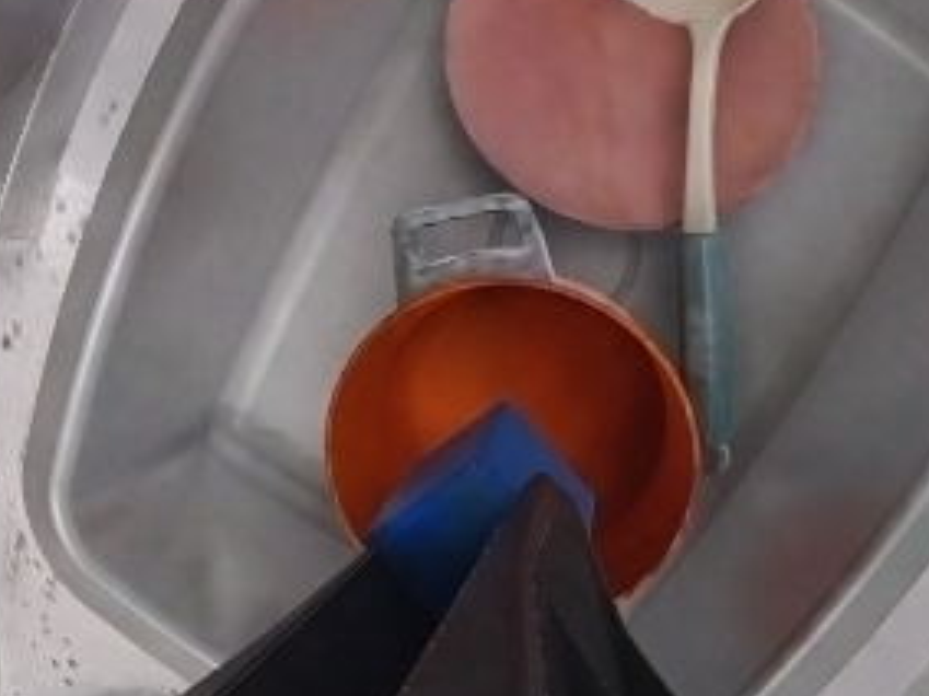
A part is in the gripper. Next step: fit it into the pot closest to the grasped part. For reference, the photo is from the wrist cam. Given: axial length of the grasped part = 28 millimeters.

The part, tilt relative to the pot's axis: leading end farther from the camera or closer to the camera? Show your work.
Leading end at (500, 483)
20 mm back along its center line: (479, 538)
If it were straight, that would be at (485, 526)
The difference has a component of 14.2 px farther from the camera
At about 4.9 px/mm, that's 14.2 / 4.9 = 2.9 mm
Its rear end leans asin(2.9 / 20) = 8° that way, so its leading end points closer to the camera
Answer: Closer
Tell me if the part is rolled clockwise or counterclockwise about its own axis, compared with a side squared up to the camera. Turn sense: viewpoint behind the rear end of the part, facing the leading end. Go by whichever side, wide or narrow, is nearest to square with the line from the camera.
Clockwise
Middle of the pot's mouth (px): (506, 472)
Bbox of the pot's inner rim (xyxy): [330, 284, 693, 626]
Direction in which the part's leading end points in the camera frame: [0.15, -0.31, 0.94]
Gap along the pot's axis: 8.8 mm
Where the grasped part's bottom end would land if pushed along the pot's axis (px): (505, 467)
